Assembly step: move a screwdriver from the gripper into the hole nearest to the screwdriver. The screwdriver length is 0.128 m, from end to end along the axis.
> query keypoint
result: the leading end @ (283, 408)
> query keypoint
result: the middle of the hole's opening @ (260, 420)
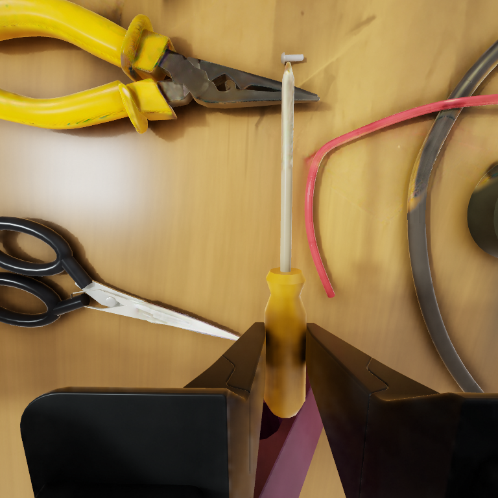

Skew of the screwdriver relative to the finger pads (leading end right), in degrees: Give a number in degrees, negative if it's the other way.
0
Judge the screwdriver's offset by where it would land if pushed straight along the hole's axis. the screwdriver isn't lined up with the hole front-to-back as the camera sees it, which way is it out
forward, toward the camera
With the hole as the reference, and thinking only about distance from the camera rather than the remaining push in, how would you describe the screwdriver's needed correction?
Further from the camera
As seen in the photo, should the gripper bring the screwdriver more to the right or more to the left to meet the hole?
It should bring it more to the left.
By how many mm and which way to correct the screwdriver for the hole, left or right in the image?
11 mm left
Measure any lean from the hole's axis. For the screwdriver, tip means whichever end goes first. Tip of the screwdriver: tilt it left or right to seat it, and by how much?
Right by 13°
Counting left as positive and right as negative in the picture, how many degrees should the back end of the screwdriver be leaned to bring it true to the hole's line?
13°
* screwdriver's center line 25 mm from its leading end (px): (284, 352)
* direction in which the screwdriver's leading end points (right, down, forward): [0.01, 0.99, 0.17]
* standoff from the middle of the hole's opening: 5 mm
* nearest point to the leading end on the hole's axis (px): (257, 410)
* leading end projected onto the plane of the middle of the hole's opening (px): (286, 418)
